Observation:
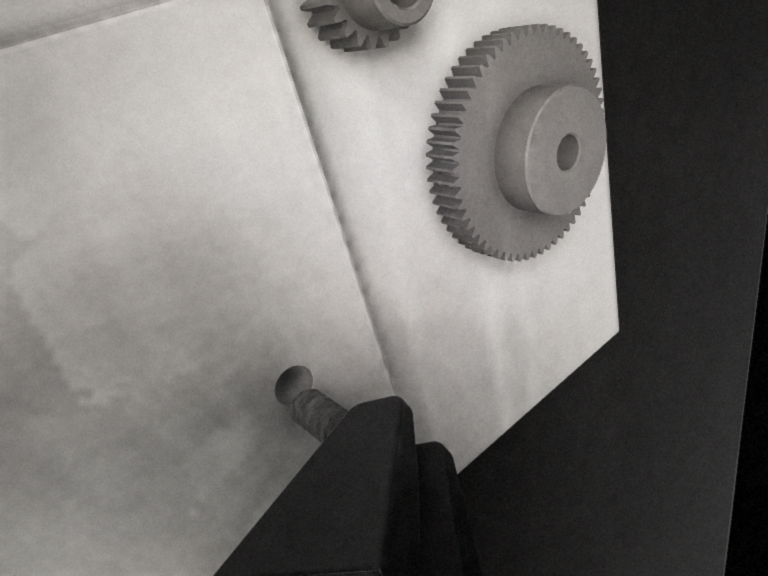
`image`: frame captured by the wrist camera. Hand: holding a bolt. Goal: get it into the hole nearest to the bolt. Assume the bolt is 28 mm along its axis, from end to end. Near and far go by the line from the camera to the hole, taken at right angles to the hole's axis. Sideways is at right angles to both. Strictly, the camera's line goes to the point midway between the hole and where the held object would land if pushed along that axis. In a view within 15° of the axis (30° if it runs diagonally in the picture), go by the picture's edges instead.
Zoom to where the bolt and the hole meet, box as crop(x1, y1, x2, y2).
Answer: crop(240, 350, 360, 470)
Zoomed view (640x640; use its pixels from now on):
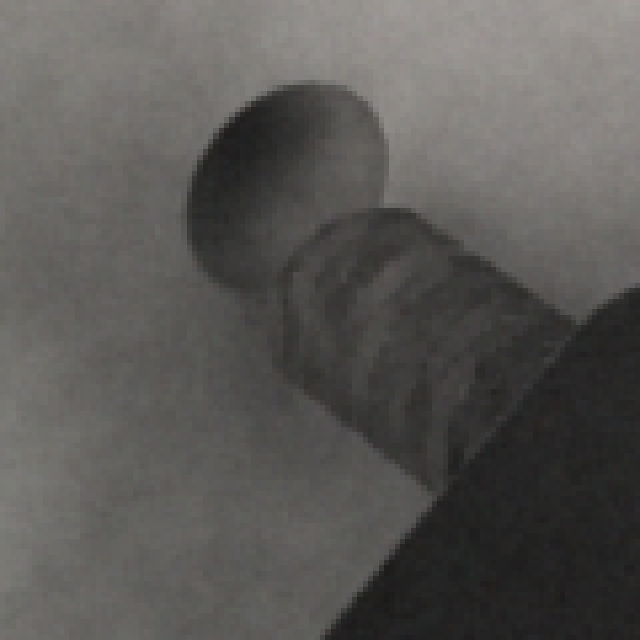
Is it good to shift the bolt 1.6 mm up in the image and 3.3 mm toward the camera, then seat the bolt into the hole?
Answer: Not yet. Swing the bolt's rear end 3° down in the image, pivoting on its leading end. Then make that move, and push it straight in.
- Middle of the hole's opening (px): (291, 190)
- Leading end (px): (354, 297)
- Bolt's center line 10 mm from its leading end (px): (494, 399)
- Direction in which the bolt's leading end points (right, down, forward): [-0.63, -0.23, 0.74]
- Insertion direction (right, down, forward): [-0.60, -0.26, 0.76]
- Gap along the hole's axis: 3.3 mm
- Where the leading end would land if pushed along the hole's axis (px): (314, 263)
